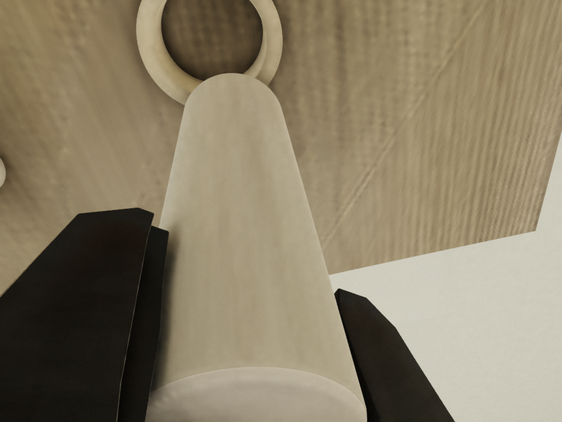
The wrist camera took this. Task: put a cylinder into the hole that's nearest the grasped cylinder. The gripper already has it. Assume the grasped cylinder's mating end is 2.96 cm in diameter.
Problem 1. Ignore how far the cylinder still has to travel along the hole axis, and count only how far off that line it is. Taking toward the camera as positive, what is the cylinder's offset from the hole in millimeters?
-19.2 mm
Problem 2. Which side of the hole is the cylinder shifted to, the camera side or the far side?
The far side, 19.2 mm.
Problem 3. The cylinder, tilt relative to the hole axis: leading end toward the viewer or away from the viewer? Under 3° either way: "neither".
neither
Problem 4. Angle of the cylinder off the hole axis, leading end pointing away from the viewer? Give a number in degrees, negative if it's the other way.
-1
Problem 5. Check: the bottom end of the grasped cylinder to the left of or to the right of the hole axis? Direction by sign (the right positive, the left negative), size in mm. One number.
7.9
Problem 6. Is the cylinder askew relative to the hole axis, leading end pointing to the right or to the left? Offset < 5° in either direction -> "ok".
ok
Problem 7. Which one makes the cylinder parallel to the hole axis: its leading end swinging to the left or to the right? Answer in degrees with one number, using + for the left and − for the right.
0
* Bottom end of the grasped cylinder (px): [233, 122]
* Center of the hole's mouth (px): [210, 43]
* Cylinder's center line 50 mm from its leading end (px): [232, 227]
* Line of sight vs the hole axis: 13°
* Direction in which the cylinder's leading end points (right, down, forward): [-0.09, -0.59, 0.81]
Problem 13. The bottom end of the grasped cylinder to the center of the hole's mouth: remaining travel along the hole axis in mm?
Unclear when looking along the axis: roughly 2 to 16 mm. A look from the side would settle it.
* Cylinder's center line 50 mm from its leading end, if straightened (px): [235, 223]
